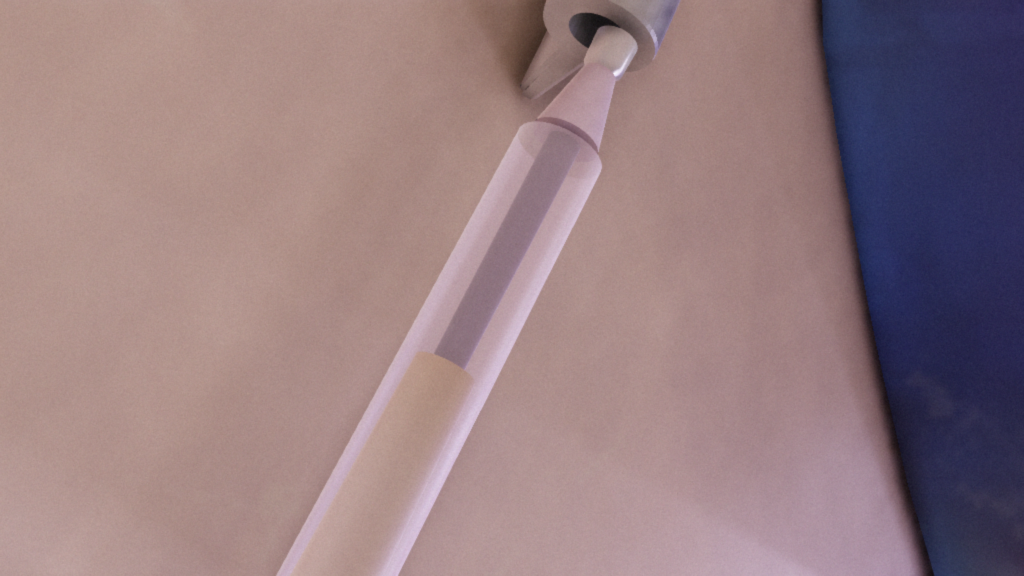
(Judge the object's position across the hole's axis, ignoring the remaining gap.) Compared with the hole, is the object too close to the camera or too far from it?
Too close
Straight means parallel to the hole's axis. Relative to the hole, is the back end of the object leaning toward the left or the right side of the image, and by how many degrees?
Toward the left side, 2 degrees
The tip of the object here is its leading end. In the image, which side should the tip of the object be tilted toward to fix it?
Left
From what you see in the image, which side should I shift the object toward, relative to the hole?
The left
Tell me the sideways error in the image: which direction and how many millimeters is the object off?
Right, 2 mm
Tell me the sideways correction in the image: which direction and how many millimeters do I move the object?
Left, 2 mm
